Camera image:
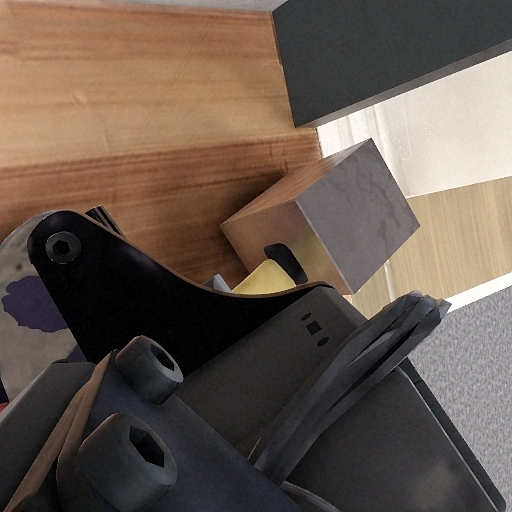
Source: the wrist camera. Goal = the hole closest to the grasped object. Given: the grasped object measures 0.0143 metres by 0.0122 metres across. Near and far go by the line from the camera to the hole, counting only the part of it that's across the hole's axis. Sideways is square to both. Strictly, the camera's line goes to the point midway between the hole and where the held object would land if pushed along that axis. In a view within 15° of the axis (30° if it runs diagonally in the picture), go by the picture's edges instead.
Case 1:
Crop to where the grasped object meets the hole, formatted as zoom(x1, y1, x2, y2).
zoom(250, 220, 350, 320)
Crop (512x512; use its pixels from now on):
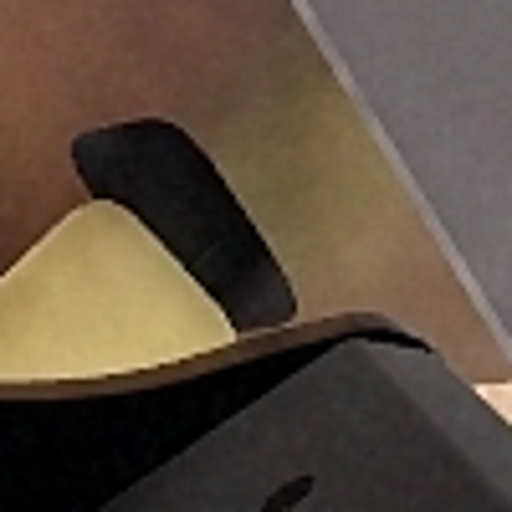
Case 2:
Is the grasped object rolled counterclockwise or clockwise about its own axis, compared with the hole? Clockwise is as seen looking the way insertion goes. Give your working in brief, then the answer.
Across its leading end, its midline runs from [86, 206] to [227, 358]
Matched to the hole, that would run from [102, 198] to [210, 365]
So it's rolled about 20° counterclockwise
Answer: counterclockwise
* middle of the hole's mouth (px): [182, 228]
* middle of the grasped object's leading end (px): [156, 282]
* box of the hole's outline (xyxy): [71, 118, 294, 333]
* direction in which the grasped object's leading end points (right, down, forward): [0.67, -0.56, 0.48]
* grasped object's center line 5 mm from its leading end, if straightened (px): [107, 327]
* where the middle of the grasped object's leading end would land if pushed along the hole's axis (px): [193, 249]
